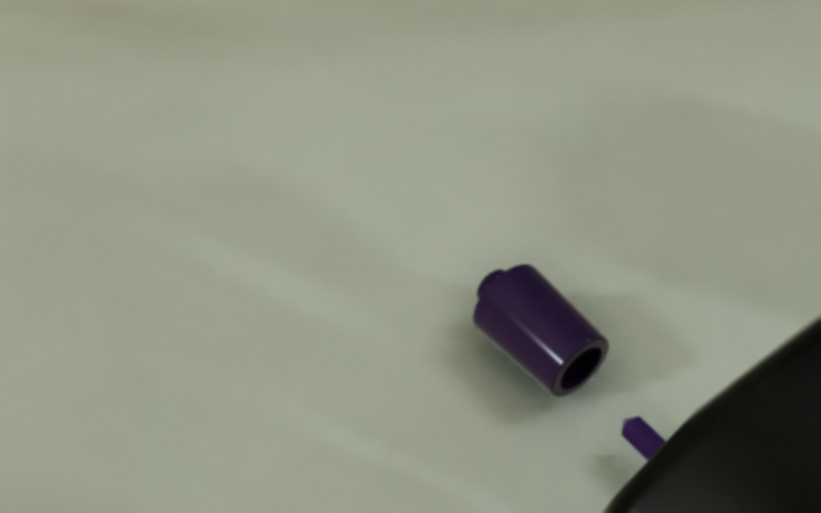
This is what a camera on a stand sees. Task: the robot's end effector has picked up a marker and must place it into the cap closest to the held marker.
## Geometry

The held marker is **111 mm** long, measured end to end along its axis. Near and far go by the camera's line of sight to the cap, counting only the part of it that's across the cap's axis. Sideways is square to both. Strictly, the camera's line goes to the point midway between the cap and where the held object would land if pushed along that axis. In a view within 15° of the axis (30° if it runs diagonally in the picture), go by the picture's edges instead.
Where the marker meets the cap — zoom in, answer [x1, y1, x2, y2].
[520, 290, 690, 460]
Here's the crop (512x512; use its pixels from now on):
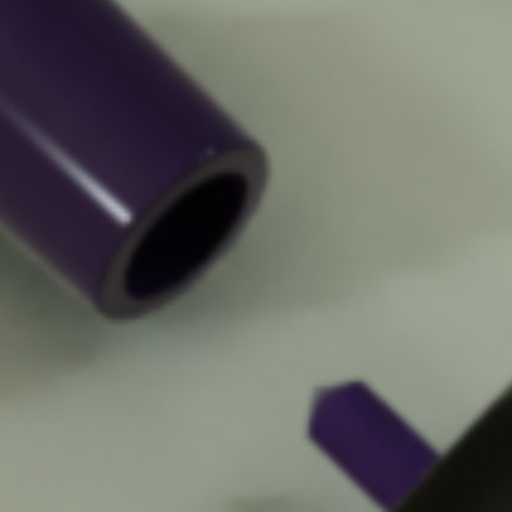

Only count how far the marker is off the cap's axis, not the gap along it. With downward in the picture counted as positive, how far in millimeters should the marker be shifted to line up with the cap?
-1.6 mm

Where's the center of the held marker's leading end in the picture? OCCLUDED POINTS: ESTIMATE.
(312, 387)

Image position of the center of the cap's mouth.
(186, 236)

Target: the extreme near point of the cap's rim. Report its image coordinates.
(162, 213)

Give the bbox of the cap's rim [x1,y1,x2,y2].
[123, 171, 247, 299]

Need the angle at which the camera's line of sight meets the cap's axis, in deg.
68°

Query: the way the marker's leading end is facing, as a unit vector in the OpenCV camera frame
[-0.54, -0.56, 0.63]

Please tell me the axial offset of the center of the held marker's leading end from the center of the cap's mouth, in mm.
12.8 mm

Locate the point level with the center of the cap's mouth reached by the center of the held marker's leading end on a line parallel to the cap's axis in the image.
(172, 255)
